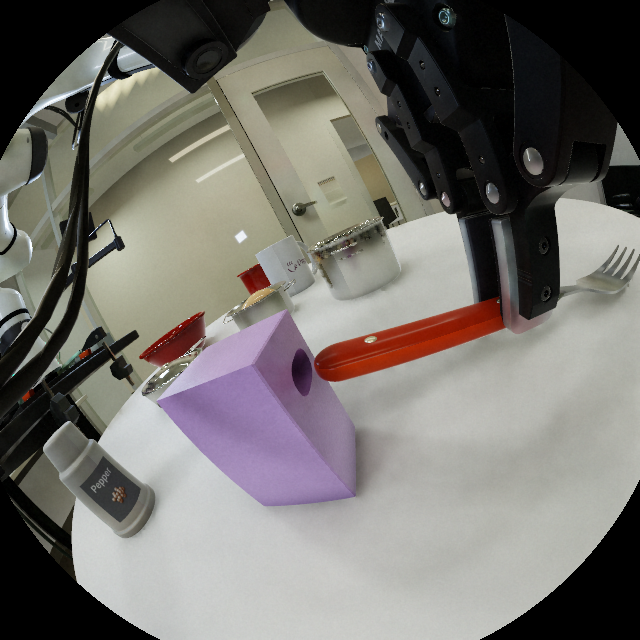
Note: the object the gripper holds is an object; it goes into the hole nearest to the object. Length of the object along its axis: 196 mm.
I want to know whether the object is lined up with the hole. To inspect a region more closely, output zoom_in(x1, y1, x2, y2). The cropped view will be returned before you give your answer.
zoom_in(230, 210, 520, 500)
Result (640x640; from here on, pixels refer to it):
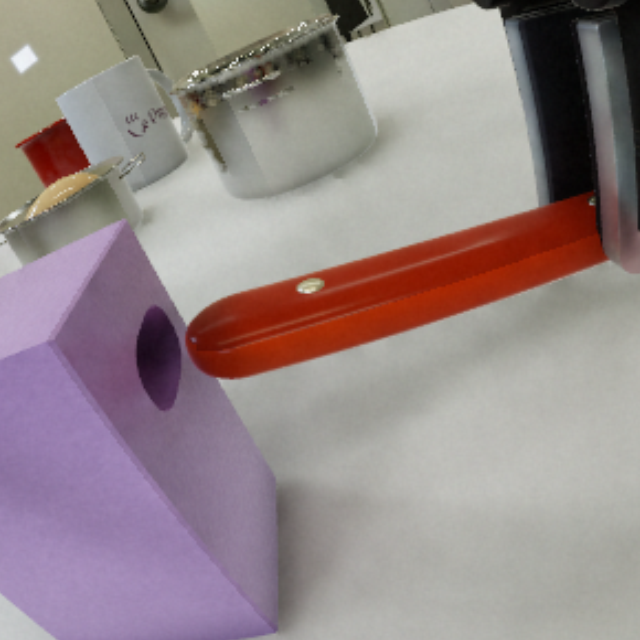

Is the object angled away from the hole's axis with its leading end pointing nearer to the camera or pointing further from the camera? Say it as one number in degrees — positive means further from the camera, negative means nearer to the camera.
-8

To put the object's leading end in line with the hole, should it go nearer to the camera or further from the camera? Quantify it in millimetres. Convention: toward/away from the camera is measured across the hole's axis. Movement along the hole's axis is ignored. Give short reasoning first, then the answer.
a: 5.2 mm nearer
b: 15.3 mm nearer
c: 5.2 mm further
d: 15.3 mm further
Leading end at (187, 346), hole at (160, 354)
Gap along the axis ≈ 2.4 mm
Pushed straight in, it lands at (173, 351)
Its miss has a component of 12.7 px further from the camera
Scale that way ≈ 2.46 px/mm
Offset = 12.7 / 2.46 = 5.2 mm
So: a

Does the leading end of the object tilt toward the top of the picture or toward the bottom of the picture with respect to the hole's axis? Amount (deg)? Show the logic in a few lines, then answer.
Leading end at (187, 346)
50 mm back along its center line: (500, 262)
If it were straight, that would be at (502, 218)
The difference has a component of 41.3 px toward the bottom of the picture
At about 6.74 px/mm, that's 41.3 / 6.74 = 6.1 mm
Its tail end leans asin(6.1 / 50) = 7° that way, so its leading end points toward the top of the picture
So: Up, 7°

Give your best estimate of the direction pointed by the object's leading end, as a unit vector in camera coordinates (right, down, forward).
[-0.96, 0.25, 0.12]

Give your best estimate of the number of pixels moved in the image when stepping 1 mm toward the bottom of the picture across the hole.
7.0

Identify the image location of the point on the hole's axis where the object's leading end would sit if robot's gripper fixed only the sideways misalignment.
(175, 349)

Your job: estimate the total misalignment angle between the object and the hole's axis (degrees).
11°

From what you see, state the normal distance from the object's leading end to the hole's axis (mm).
5.1 mm
